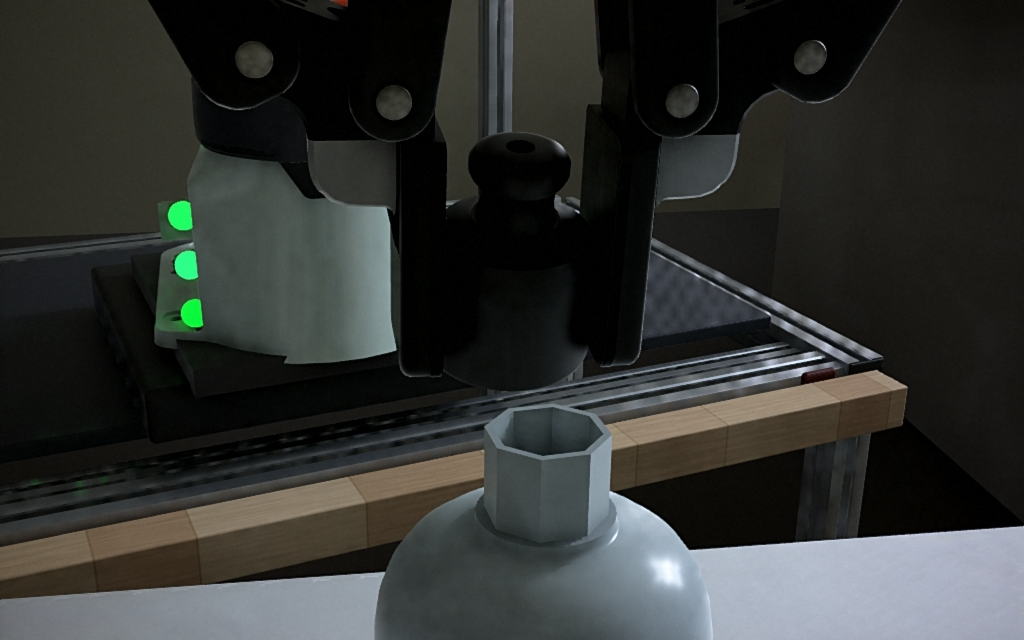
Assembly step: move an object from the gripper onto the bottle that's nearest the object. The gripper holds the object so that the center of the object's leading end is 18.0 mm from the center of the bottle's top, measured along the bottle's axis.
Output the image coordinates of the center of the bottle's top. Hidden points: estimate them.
(547, 430)
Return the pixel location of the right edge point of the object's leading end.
(587, 349)
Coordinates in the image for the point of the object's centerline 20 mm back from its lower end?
(513, 241)
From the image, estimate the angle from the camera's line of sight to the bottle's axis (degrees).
64
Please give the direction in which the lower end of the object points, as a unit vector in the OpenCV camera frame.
[-0.07, 0.82, 0.57]
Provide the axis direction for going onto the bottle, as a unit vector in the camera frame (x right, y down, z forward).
[-0.01, 0.93, 0.36]
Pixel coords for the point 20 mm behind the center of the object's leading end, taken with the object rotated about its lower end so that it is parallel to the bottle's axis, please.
(506, 229)
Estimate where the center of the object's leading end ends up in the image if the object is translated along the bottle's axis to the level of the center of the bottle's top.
(504, 440)
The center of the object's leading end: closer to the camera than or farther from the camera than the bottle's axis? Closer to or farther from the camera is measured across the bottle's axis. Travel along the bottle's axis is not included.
Closer
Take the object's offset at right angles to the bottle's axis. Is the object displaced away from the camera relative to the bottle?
No
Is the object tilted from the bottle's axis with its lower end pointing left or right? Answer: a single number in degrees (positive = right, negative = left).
-3
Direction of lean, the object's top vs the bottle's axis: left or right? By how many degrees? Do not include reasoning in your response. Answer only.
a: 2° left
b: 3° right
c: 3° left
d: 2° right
b
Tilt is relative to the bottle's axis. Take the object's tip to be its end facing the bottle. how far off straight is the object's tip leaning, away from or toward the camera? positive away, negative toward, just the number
+13°
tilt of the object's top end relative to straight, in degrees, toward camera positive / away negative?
+13°
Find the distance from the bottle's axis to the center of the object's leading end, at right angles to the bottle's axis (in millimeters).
9
